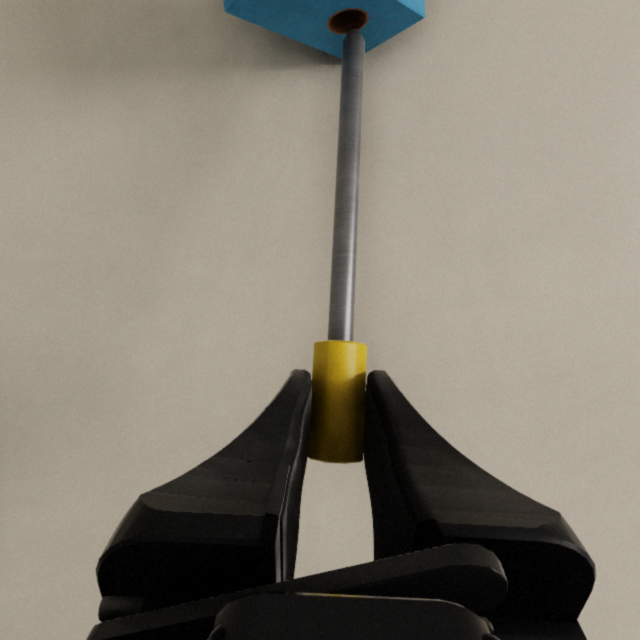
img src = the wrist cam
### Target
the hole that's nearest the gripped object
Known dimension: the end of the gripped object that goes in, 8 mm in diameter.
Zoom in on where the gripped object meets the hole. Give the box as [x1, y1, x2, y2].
[260, 0, 420, 160]
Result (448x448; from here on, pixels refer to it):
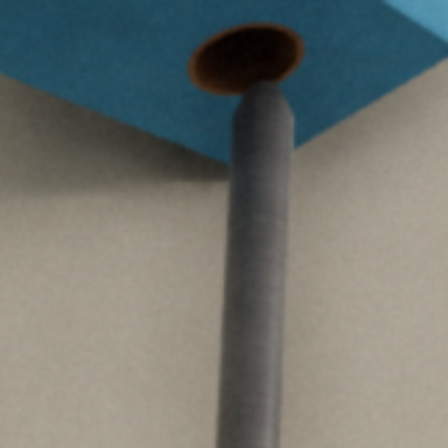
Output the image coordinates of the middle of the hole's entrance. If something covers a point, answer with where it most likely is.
[245, 61]
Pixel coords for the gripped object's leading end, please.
[263, 96]
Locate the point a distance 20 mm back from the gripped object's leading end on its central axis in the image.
[257, 229]
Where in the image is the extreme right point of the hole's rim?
[298, 50]
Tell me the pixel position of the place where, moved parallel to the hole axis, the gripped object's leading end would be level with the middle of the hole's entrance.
[260, 59]
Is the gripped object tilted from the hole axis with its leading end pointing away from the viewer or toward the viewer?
away
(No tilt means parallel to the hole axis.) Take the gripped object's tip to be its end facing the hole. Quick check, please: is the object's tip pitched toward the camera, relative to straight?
No
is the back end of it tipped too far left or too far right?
left
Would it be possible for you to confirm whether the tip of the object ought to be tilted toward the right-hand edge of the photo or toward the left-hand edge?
It ought to be tilted toward the left-hand edge.
